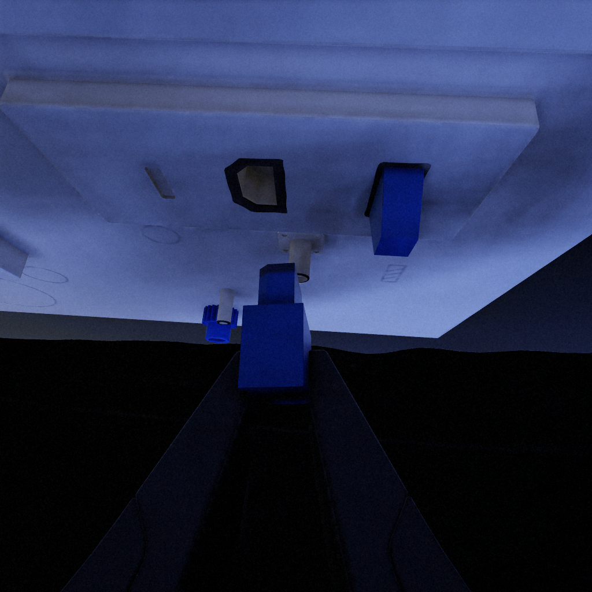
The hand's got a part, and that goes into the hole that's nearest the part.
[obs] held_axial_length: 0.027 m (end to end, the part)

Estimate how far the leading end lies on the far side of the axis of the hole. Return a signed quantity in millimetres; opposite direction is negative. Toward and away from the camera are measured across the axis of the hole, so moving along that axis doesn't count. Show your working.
Leading end at (281, 281), hole at (258, 187)
Gap along the axis ≈ 29.2 mm
Pushed straight in, it lands at (290, 177)
Its miss has a component of 14.2 px to the near side
Scale that way ≈ 2.3 px/mm
Offset = 14.2 / 2.3 = 6.2 mm
Final answer: -6.2
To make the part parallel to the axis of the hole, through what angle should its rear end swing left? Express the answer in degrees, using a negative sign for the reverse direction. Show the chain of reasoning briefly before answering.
Leading end at (281, 281)
20 mm back along its center line: (280, 365)
If it were straight, that would be at (274, 366)
The difference has a component of 5.3 px right
At about 4.66 px/mm, that's 5.3 / 4.66 = 1.1 mm
Its rear end leans asin(1.1 / 20) = 3° that way, so its leading end points left
Final answer: +3
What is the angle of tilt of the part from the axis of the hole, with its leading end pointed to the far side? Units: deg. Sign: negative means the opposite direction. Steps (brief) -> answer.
If it were straight, the part would be seen about 68° from end-on
It's seen about 63° from end-on
Its rear end leans 68 - 63 = 5° to the near side, so its leading end points to the far side
Final answer: +5
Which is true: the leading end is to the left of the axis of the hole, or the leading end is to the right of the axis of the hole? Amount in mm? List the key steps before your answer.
Leading end at (281, 281), hole at (258, 187)
Gap along the axis ≈ 29.2 mm
Pushed straight in, it lands at (290, 177)
Its miss has a component of 31.2 px right
Scale that way ≈ 3.75 px/mm
Offset = 31.2 / 3.75 = 8.3 mm
Final answer: 8.3 mm right
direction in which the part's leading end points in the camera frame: [0.00, -0.91, 0.42]
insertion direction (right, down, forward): [0.07, -0.94, 0.34]
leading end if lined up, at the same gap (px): (246, 286)
